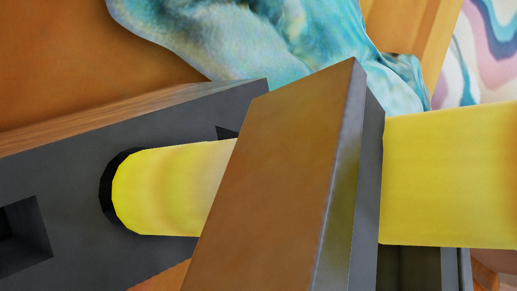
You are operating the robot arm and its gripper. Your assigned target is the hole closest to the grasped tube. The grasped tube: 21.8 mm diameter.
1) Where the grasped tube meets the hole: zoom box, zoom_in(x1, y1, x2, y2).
zoom_in(50, 90, 240, 280)
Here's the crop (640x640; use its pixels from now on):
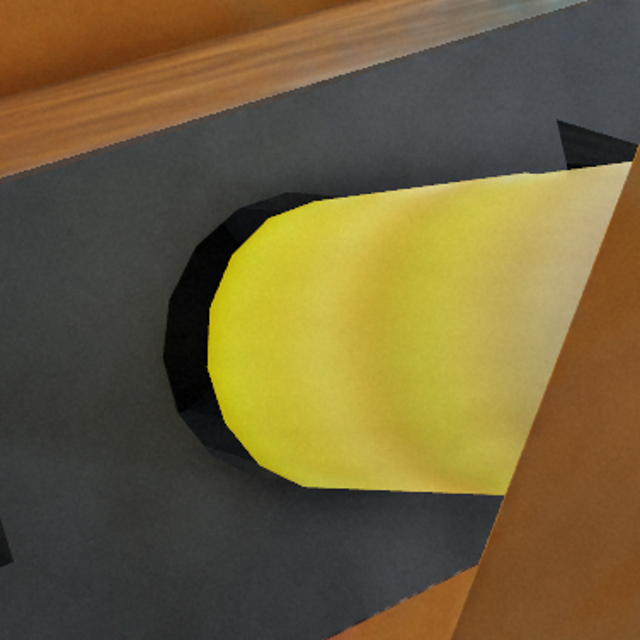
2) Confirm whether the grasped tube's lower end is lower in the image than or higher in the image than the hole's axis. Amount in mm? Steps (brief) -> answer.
Leading end at (329, 344), hole at (299, 336)
Gap along the axis ≈ 4.4 mm
Pushed straight in, it lands at (302, 338)
Its miss has a component of 2.1 px down in the image
Scale that way ≈ 12.71 px/mm
Offset = 2.1 / 12.71 = 0.2 mm
Final answer: lower, 0.2 mm
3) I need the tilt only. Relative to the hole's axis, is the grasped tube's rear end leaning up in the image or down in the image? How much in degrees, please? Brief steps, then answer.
Leading end at (329, 344)
20 mm back along its center line: (492, 336)
If it were straight, that would be at (470, 372)
The difference has a component of 39.9 px up in the image
At about 14.33 px/mm, that's 39.9 / 14.33 = 2.8 mm
Its rear end leans asin(2.8 / 20) = 8° that way, so its leading end points down in the image
Final answer: up, 8°
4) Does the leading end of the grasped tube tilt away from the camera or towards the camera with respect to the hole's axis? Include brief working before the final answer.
Leading end at (329, 344)
20 mm back along its center line: (492, 336)
If it were straight, that would be at (470, 372)
The difference has a component of 15.9 px away from the camera
At about 11.87 px/mm, that's 15.9 / 11.87 = 1.3 mm
Its rear end leans asin(1.3 / 20) = 4° that way, so its leading end points towards the camera
Final answer: towards
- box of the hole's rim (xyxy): [164, 193, 422, 478]
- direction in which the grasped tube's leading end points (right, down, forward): [-0.71, 0.08, 0.70]
